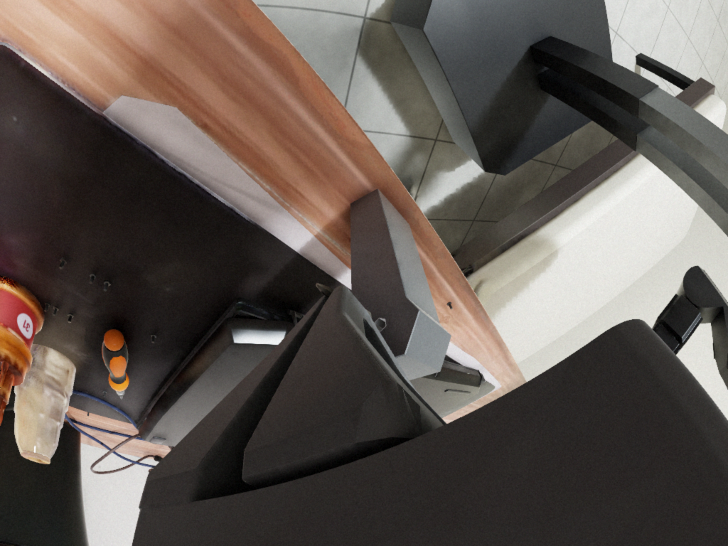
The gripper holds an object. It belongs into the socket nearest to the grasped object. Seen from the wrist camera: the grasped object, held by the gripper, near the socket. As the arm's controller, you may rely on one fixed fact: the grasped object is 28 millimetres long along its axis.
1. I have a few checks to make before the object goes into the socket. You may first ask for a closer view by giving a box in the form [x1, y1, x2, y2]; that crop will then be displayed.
[290, 240, 390, 340]
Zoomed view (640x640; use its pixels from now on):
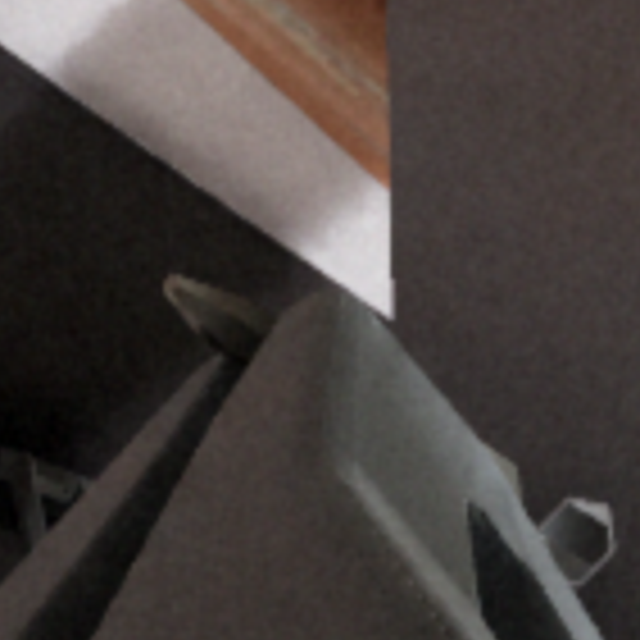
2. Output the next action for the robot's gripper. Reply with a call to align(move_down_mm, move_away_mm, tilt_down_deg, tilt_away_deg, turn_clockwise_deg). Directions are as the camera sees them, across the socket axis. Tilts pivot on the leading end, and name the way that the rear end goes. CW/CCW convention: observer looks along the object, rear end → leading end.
align(-0.1, -2.5, 2, 0, 0)
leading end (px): [489, 494]
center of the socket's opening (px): [573, 541]
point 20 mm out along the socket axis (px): [369, 420]
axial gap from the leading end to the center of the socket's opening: 6 mm
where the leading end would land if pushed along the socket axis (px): [543, 526]
